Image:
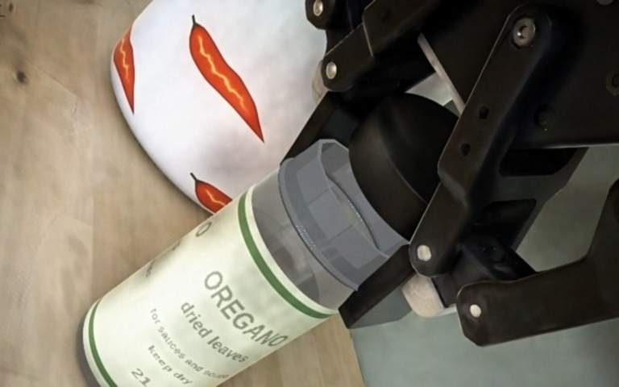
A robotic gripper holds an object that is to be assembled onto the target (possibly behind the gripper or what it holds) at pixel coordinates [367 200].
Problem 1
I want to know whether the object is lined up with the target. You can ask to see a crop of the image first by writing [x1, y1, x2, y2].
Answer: [280, 30, 560, 310]
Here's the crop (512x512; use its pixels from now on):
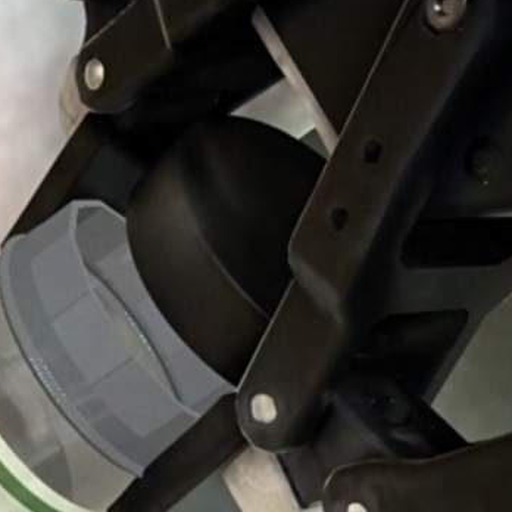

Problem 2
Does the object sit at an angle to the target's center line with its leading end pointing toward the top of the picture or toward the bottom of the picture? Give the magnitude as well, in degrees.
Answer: Down, 7°

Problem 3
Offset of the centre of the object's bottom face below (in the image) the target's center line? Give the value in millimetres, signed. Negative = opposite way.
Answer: 4.8

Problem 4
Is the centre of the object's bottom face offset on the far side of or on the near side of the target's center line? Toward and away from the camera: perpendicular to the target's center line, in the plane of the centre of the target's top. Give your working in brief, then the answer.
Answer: Leading end at [251, 284], target at [159, 311]
Gap along the axis ≈ 12.3 mm
Pushed straight on, it lands at [191, 324]
Its miss has a component of 18.9 px to the far side
Scale that way ≈ 1.85 px/mm
Offset = 18.9 / 1.85 = 10.2 mm
=> Far side

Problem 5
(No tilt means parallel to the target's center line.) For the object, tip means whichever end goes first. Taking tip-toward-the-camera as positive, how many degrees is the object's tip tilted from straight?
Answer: -18 degrees

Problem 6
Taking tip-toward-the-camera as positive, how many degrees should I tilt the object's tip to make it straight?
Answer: 18 degrees

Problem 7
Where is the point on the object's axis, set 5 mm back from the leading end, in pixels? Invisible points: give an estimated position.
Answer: [270, 265]

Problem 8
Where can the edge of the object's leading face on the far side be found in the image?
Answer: [307, 236]

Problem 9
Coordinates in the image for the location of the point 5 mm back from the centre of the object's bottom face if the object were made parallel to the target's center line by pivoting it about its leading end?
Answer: [276, 267]
